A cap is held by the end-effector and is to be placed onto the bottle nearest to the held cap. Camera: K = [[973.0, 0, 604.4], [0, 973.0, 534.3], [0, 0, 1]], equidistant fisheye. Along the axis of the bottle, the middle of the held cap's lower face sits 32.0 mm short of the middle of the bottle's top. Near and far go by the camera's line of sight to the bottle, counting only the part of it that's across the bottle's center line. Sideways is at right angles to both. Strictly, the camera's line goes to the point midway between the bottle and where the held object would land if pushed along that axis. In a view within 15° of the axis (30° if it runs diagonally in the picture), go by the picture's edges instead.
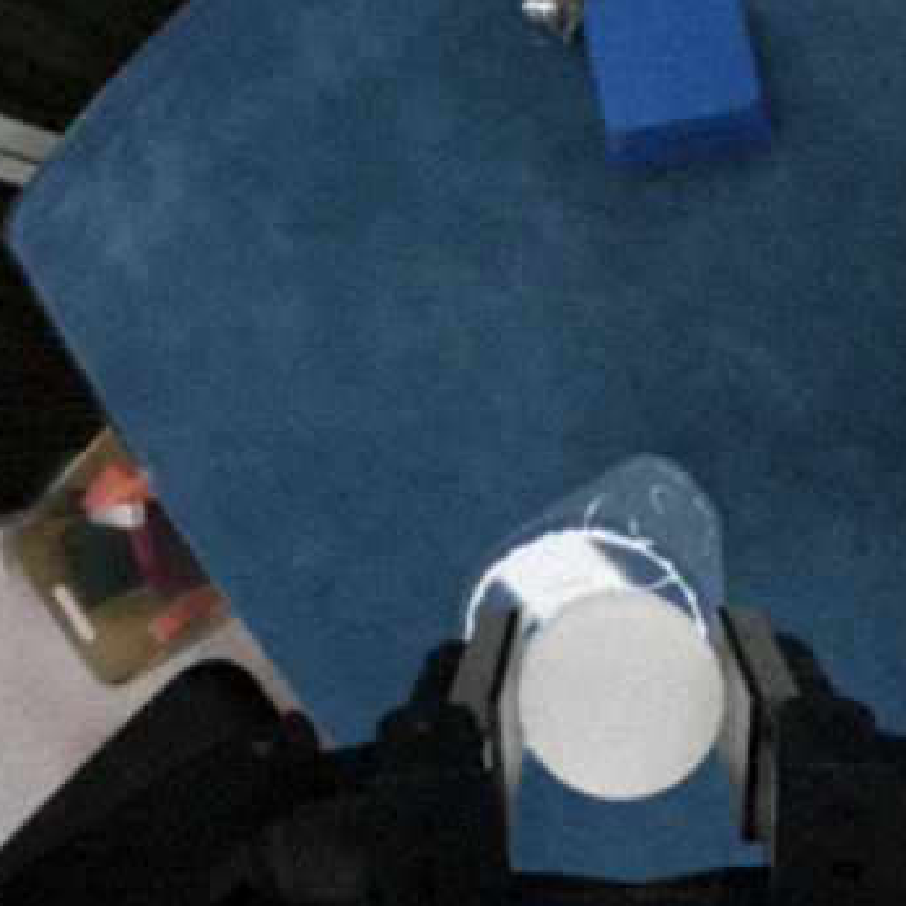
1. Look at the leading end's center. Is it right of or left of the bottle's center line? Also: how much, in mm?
right, 7.9 mm
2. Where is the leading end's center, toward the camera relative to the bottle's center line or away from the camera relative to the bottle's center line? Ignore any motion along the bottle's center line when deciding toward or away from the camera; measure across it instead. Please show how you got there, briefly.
Leading end at (618, 685), bottle at (579, 663)
Gap along the axis ≈ 32.0 mm
Pushed straight on, it lands at (635, 638)
Its miss has a component of 46.1 px toward the camera
Scale that way ≈ 4.9 px/mm
Offset = 46.1 / 4.9 = 9.4 mm
Final answer: toward
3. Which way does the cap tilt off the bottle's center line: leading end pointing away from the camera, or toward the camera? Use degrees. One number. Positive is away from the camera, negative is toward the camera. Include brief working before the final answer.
Leading end at (618, 685)
10 mm back along its center line: (620, 695)
If it were straight, that would be at (611, 704)
The difference has a component of 11.6 px toward the camera
At about 6.18 px/mm, that's 11.6 / 6.18 = 1.9 mm
Its back end leans asin(1.9 / 10) = 11° that way, so its leading end points away from the camera
Final answer: 11
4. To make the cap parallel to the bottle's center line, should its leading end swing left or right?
right
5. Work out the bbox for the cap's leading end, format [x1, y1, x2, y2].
[520, 588, 715, 780]
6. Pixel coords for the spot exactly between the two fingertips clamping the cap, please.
(619, 680)
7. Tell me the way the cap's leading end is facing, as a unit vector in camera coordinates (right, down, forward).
[-0.02, 0.00, 1.00]
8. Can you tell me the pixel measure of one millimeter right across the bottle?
5.1
